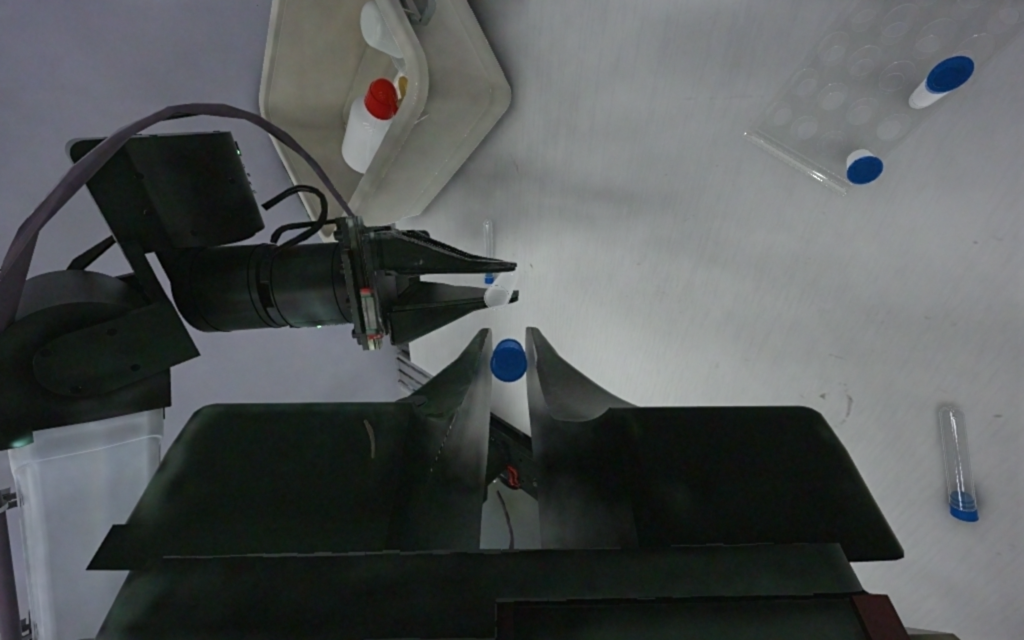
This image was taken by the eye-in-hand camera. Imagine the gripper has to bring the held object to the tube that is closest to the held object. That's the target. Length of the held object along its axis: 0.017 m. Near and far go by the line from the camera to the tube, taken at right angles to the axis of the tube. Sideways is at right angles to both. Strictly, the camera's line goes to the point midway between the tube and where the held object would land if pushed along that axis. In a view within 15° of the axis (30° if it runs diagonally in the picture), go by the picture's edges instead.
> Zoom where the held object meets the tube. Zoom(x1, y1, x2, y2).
zoom(440, 290, 570, 420)
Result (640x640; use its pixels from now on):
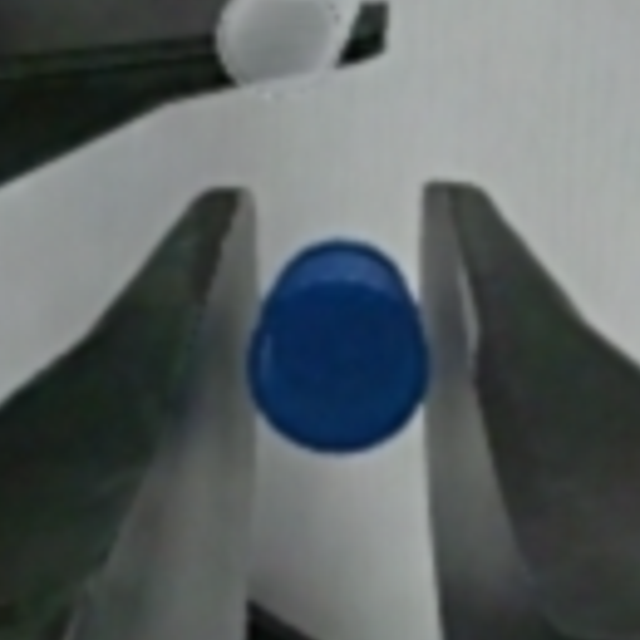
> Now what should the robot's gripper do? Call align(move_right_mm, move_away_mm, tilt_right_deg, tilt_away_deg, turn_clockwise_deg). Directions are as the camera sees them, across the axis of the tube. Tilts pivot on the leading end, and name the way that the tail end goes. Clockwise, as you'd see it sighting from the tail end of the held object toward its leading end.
align(-13.6, -9.3, -3, 5, 0)
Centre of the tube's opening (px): [279, 39]
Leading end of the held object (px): [341, 300]
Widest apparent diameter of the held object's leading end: 138 px
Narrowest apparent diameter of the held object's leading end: 132 px
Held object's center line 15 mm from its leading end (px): [338, 361]
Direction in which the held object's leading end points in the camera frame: [0.01, -0.20, 0.98]
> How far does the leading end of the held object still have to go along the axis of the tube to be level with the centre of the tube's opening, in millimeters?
Can't tell exactly from nearly end-on: about 26 to 44 mm. A side view would help.
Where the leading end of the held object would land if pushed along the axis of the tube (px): [373, 176]
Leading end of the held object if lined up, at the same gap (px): [223, 132]
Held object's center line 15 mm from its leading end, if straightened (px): [322, 374]
